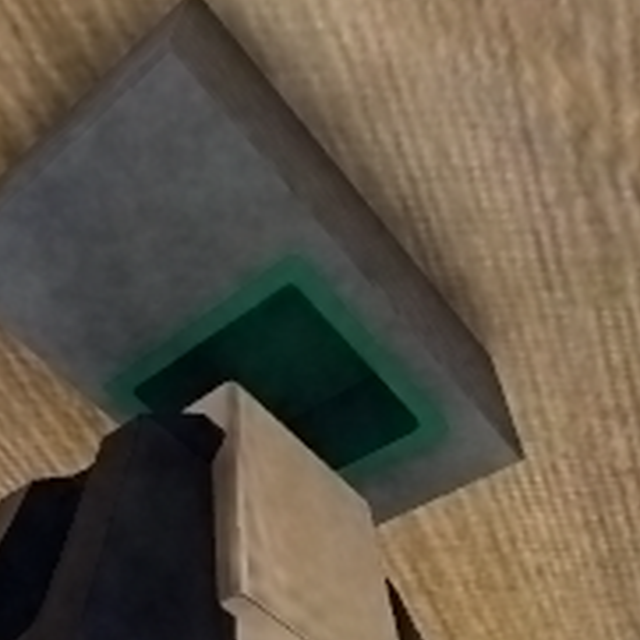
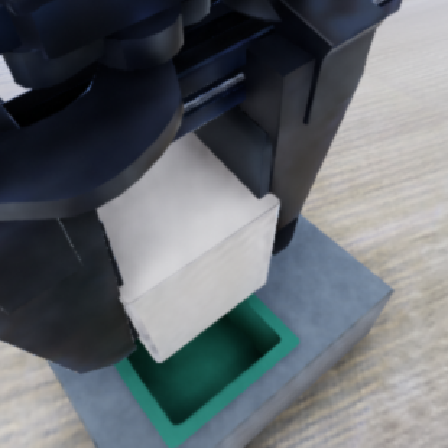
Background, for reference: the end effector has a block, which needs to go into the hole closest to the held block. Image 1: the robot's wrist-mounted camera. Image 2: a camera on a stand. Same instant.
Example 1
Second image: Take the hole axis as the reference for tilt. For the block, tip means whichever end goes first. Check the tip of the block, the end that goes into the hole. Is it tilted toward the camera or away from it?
Away from it

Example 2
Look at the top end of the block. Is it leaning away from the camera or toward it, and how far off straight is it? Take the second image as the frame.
Toward the camera, 5 degrees

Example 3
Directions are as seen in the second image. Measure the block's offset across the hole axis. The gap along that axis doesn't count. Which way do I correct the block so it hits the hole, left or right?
right

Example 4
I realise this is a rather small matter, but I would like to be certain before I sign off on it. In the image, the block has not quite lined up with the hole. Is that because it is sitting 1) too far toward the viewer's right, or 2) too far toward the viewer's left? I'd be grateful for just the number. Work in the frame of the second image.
2

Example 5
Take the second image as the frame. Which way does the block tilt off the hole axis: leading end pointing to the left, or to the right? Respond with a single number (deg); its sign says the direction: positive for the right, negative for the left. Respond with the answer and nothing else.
+1

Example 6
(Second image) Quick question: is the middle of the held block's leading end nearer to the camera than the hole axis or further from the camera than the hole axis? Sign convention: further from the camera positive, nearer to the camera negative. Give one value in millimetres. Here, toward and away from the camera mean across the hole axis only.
+7.5

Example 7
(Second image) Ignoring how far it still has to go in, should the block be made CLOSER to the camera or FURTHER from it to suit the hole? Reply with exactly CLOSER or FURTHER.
CLOSER
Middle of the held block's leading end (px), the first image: (220, 496)
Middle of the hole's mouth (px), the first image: (275, 408)
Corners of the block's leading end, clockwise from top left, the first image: (66, 486), (232, 376), (372, 505), (211, 589)
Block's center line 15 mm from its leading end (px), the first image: (221, 589)
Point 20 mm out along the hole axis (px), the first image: (272, 511)
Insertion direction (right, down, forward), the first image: [0.10, -0.61, 0.79]
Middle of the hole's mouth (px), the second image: (191, 331)
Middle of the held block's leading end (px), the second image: (175, 273)
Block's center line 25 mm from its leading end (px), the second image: (163, 209)
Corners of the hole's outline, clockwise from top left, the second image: (102, 324), (204, 257), (283, 339), (175, 428)
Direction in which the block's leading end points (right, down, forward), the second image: [0.03, 0.57, 0.82]
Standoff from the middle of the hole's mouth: 14.8 mm
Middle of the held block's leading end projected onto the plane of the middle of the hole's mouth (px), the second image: (179, 305)
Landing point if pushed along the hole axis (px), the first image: (228, 423)
